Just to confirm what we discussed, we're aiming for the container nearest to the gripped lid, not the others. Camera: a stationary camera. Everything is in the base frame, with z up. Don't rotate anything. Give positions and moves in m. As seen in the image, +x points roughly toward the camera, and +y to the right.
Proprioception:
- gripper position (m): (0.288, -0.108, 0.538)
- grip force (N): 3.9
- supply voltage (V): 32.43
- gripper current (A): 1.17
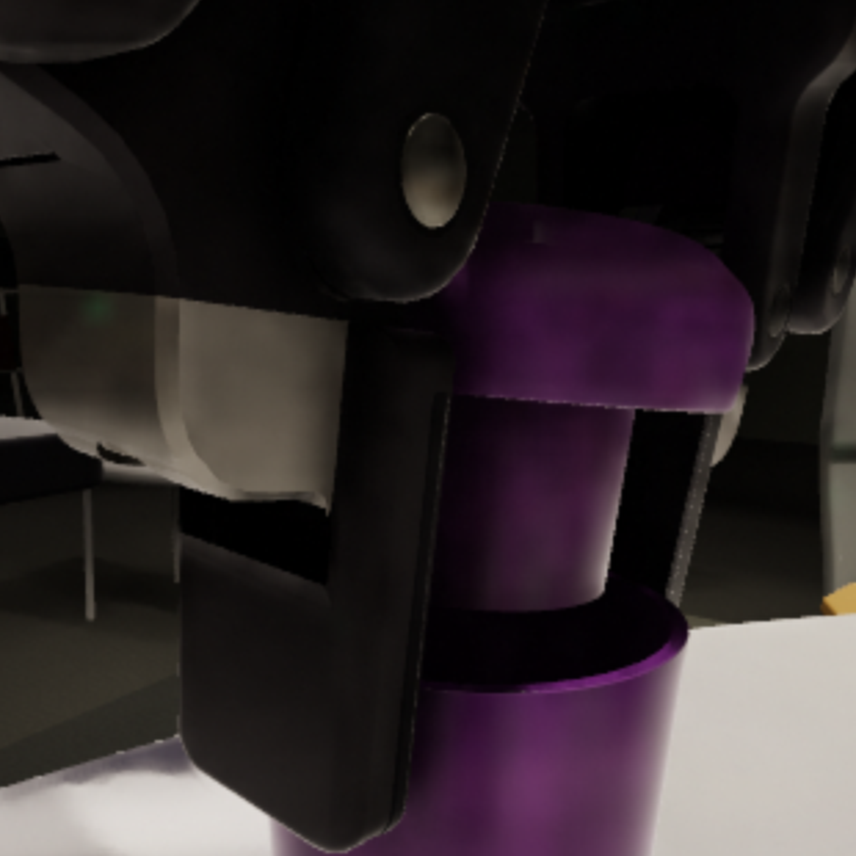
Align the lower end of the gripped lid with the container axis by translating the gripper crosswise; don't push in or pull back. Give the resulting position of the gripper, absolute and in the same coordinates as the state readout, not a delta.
(0.290, -0.107, 0.538)
